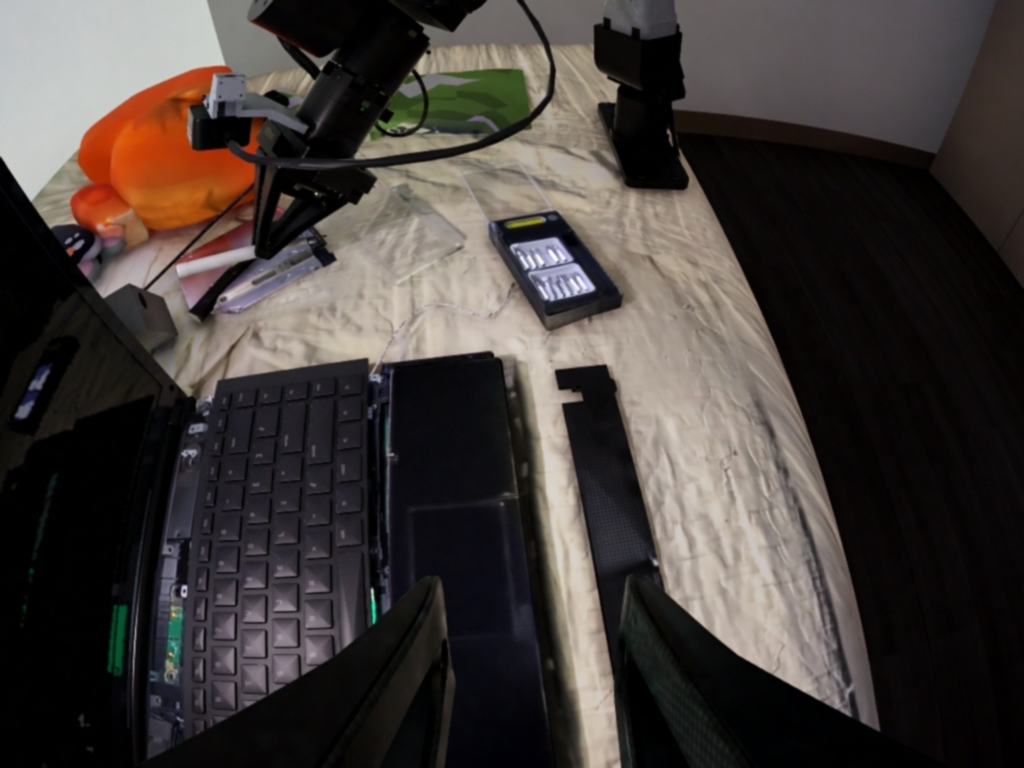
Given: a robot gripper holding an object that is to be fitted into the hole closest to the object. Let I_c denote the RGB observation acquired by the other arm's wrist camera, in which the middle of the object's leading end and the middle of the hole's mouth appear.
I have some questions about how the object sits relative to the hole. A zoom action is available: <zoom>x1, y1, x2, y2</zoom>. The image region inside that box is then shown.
<zoom>100, 230, 220, 350</zoom>
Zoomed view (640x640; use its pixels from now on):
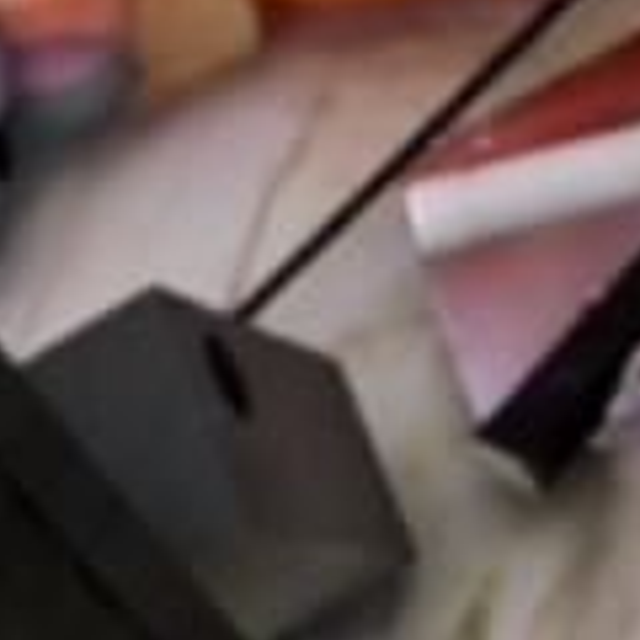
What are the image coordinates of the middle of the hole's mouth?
[228, 377]
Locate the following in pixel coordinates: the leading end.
[411, 222]
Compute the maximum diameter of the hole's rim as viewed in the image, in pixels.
98 px
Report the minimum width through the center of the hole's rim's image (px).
25 px
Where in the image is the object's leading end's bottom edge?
[418, 257]
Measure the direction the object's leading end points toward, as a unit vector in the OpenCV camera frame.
[-0.79, 0.29, -0.54]
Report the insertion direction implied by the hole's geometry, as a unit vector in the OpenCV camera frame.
[-0.84, 0.44, -0.30]
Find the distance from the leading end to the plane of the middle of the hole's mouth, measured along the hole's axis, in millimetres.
35.6 mm
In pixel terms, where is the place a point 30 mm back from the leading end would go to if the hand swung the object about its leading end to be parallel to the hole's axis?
[590, 129]
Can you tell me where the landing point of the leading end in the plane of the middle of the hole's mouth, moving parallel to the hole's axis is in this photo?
[207, 335]
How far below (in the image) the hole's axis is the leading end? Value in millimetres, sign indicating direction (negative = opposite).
-6.9
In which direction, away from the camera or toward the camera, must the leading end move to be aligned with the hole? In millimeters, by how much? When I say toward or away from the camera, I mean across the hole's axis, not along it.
Unclear from this view: somewhere between 5.0 mm toward and 8.0 mm away. I'd look again from closer, or from another side.
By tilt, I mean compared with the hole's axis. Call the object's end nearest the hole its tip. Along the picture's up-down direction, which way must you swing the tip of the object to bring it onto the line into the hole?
Downward
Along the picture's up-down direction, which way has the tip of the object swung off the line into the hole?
Upward
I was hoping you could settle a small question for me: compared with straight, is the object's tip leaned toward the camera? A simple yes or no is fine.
Yes
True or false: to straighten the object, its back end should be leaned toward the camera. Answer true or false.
true
